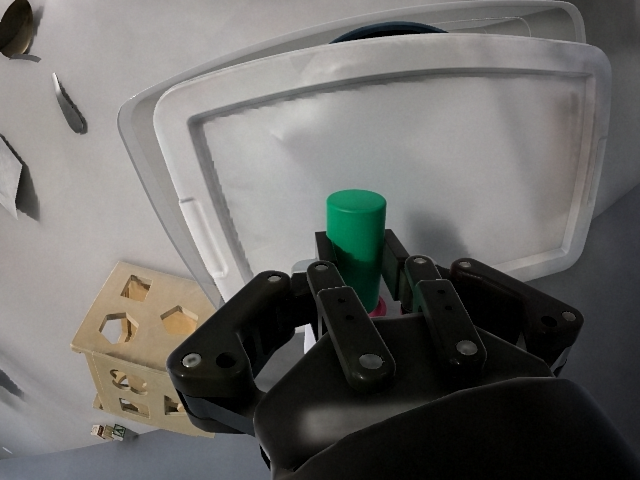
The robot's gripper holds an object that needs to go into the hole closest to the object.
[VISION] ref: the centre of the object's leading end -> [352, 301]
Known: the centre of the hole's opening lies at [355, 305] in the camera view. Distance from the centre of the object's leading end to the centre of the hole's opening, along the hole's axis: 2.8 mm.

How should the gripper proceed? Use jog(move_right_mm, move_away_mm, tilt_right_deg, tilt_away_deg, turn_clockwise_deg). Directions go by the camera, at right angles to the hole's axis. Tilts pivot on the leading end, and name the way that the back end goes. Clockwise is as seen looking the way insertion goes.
jog(2.2, 0.3, 6, -3, 0)
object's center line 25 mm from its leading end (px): [354, 264]
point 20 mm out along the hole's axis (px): [361, 278]
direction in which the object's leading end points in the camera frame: [0.02, 0.88, 0.48]
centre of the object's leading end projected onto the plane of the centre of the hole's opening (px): [352, 304]
